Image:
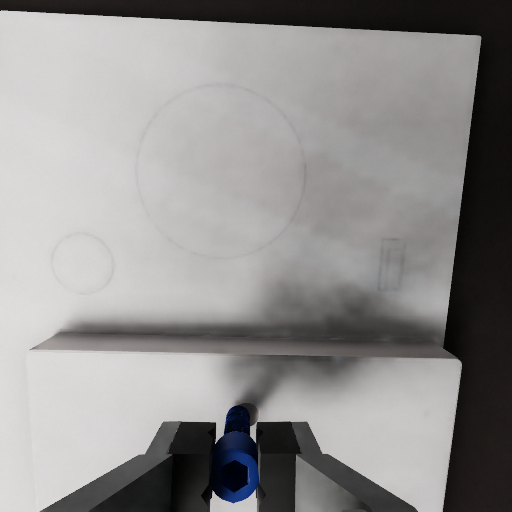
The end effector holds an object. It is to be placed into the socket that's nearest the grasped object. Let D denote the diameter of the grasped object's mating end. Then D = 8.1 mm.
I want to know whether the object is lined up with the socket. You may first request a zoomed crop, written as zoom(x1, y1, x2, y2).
zoom(150, 340, 320, 510)
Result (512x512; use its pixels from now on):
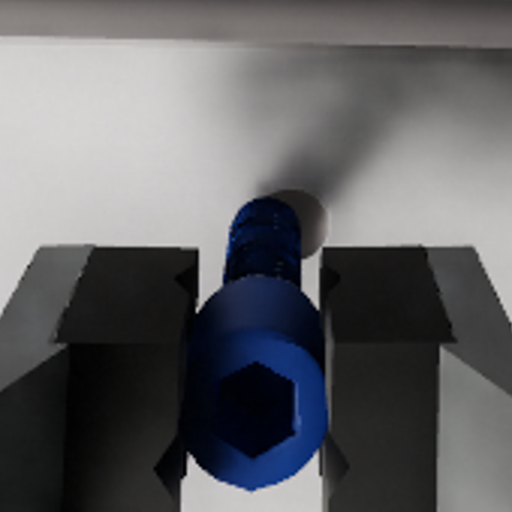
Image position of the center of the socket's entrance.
[290, 226]
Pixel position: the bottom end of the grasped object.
[265, 230]
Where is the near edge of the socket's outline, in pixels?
[291, 190]
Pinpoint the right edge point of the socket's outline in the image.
[328, 227]
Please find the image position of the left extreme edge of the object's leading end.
[229, 230]
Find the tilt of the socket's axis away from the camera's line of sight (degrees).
37.1
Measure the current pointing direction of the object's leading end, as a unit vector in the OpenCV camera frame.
[-0.03, 0.07, 1.00]
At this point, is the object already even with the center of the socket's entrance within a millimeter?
Yes
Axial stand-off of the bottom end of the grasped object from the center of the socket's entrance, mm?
1.0 mm
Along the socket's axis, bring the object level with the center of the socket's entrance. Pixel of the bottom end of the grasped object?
[265, 224]
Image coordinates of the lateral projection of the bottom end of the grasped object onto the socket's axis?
[289, 232]
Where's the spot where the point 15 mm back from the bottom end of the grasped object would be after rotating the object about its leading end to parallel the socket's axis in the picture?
[258, 338]
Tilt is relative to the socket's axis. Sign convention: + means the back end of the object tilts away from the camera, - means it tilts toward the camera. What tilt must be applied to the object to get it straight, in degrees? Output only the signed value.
+10.9
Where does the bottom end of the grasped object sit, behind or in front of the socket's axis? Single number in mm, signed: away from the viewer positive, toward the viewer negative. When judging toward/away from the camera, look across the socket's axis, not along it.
-0.1
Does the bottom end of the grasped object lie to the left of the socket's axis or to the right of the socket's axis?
Left
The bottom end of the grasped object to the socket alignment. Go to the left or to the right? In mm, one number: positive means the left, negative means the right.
-2.9
